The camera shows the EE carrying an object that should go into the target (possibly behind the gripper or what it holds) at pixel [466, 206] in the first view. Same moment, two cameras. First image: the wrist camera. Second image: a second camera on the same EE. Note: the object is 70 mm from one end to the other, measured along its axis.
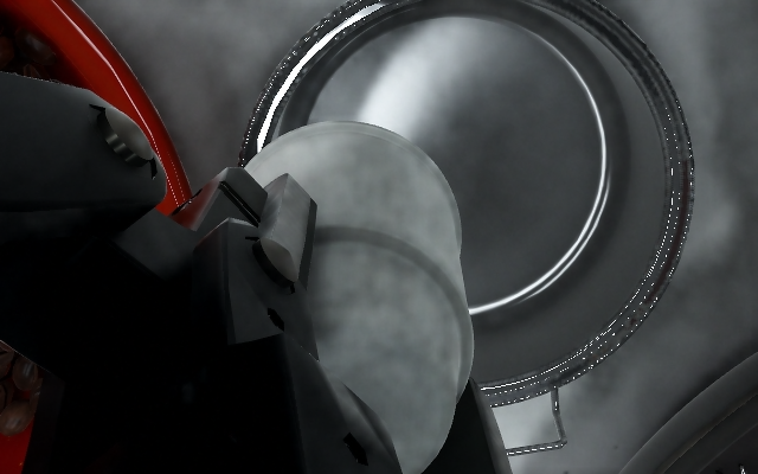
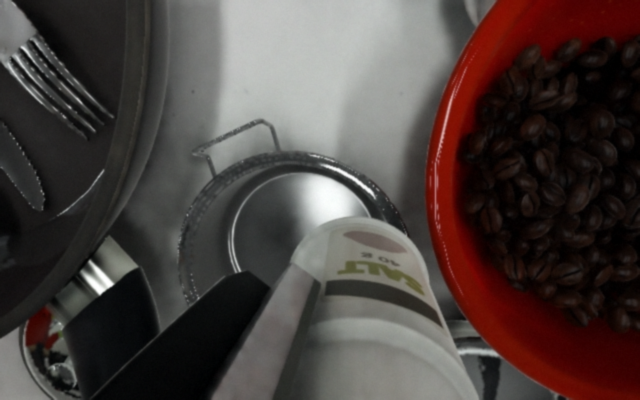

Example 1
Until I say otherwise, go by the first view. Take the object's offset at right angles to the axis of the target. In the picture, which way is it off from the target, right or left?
left
